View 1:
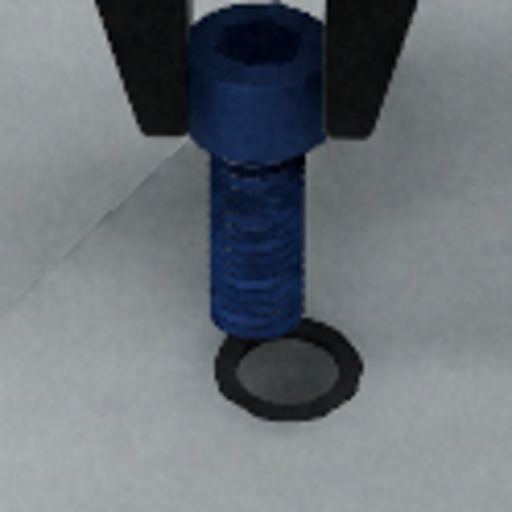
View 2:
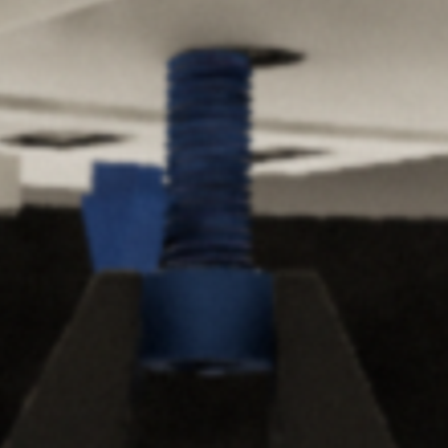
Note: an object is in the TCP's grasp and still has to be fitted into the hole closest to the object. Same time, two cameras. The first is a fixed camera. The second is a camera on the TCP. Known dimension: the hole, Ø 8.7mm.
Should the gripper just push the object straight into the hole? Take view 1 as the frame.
Not yet. Swing the object's tail end 8.0 degrees towards the camera, pivoting on its leading end. Shift the object 3 mm right and 5 mm towards the camera. Then guide it straight in.
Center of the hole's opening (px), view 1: (288, 368)
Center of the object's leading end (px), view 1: (256, 316)
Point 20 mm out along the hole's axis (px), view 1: (287, 198)
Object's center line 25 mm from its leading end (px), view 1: (259, 76)
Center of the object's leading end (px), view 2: (209, 62)
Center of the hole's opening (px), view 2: (240, 58)
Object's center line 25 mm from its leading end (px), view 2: (209, 327)
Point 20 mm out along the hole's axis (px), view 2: (239, 263)
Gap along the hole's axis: 1 mm
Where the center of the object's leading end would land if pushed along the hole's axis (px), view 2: (209, 49)
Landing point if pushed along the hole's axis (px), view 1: (256, 326)

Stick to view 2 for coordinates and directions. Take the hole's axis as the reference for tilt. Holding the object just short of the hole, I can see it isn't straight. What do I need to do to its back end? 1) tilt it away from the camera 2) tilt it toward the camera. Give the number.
1
